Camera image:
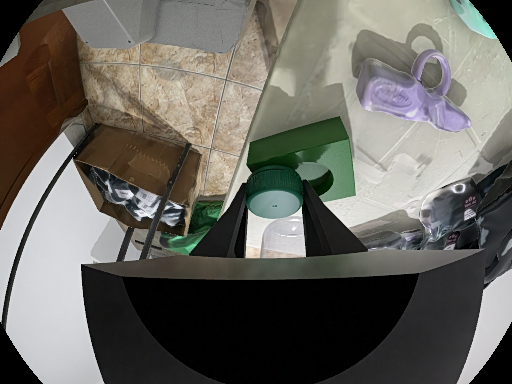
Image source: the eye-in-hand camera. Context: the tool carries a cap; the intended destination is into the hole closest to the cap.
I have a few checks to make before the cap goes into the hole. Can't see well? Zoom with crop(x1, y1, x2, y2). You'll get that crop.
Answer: crop(190, 80, 380, 270)
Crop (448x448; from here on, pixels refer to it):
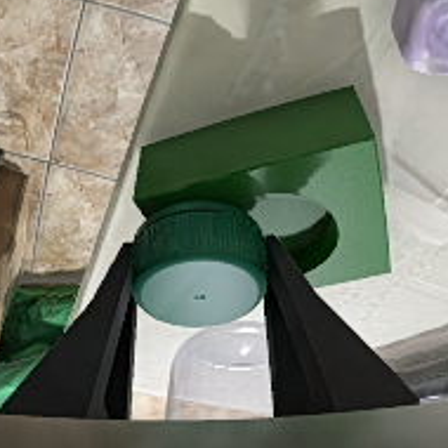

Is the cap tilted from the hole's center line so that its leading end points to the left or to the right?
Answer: Left
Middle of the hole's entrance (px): (271, 242)
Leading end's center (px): (198, 248)
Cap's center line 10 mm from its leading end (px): (199, 272)
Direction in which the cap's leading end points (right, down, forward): [0.02, -0.79, 0.61]
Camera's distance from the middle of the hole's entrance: 15.5 cm
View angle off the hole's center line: 51°
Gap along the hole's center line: 2.6 mm
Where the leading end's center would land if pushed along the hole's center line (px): (198, 241)
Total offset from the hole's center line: 24.0 mm
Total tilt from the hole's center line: 4°
